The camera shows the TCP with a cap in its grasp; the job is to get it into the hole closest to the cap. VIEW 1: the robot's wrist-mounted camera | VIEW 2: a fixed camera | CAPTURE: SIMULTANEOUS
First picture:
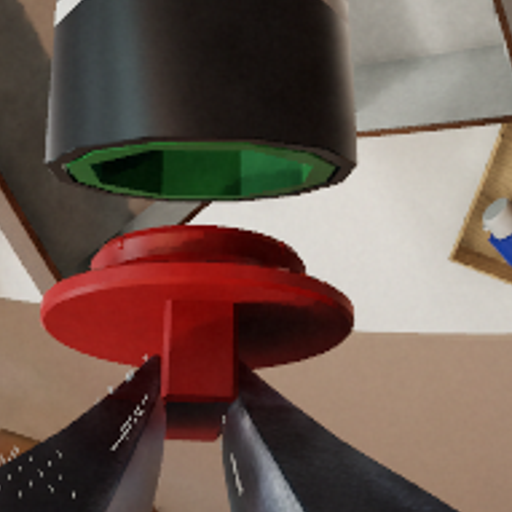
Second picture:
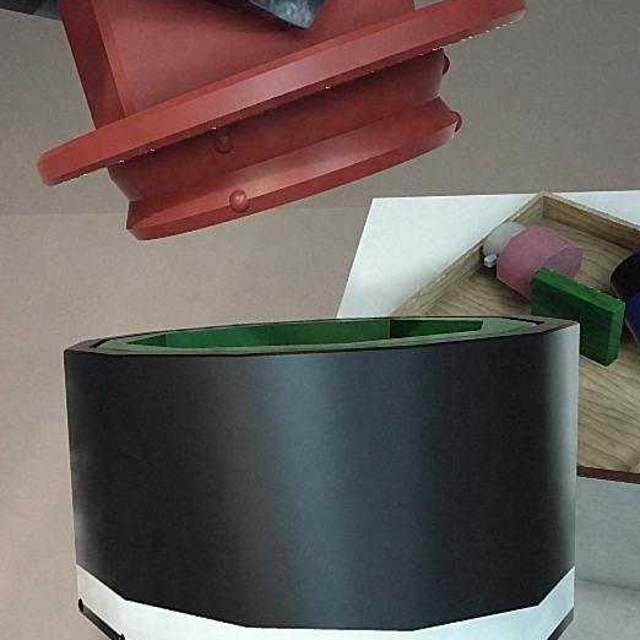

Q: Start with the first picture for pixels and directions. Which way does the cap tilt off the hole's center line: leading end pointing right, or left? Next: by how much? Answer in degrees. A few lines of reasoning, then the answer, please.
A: Leading end at [198, 266]
30 mm back along its center line: [193, 418]
If it were straight, that would be at [195, 421]
The difference has a component of 1.9 px left
At about 5.52 px/mm, that's 1.9 / 5.52 = 0.3 mm
Its back end leans asin(0.3 / 30) = 1° that way, so its leading end points right
=> 1 degree right

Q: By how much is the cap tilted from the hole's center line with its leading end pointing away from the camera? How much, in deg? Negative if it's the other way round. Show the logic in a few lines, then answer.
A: If it were straight, the cap would be seen about 84° from end-on
It's seen about 68° from end-on
Its back end leans 84 - 68 = 16° toward the camera, so its leading end points away from the camera
=> 16

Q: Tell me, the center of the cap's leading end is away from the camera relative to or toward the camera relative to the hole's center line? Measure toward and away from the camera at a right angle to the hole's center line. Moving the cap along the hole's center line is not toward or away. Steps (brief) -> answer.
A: The first picture: leading end at [198, 266], hole at [200, 176]
The second picture: leading end at [285, 189], hole at [300, 332]
Let g be the gap along the axis, d the offset away from the first picture's camera, and s the offset to the right in the first picture
s ≈ -0.2 mm
In the first picture it looks 17.5 mm out along the axis: 0.98 g + 0.21 d = 17.5
In the second picture it looks -1.5 mm across the axis (right is positive): 0.83 d - 0.56 s = -1.5
Solving: g = 18.3 mm, d = -1.9 mm
=> Toward
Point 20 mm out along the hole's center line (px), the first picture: [199, 276]
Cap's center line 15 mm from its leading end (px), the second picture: [253, 70]
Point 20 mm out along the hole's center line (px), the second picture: [296, 175]
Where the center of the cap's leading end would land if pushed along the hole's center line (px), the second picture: [288, 333]
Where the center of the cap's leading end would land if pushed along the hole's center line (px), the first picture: [199, 174]
